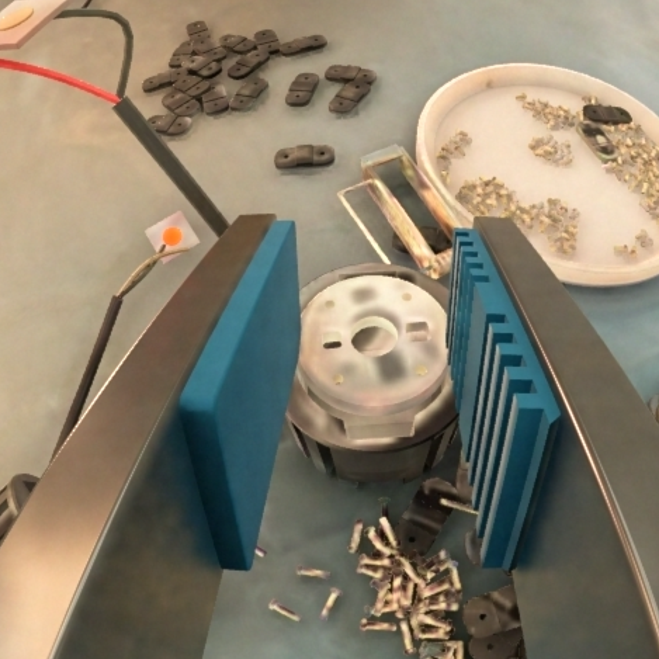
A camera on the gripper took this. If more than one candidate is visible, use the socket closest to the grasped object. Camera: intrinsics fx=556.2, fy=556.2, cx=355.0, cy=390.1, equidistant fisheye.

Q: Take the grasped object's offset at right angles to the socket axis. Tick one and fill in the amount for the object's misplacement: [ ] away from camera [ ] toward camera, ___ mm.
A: Toward camera, 17.2 mm
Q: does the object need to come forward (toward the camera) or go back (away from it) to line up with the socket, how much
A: back, 17.2 mm
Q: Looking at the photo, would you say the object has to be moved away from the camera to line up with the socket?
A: Yes
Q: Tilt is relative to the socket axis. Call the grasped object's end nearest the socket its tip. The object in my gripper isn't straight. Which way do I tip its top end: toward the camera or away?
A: Toward the camera.
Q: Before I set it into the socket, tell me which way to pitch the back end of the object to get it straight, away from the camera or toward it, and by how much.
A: Toward the camera by 5°
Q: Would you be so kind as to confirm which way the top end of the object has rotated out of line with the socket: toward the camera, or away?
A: Away
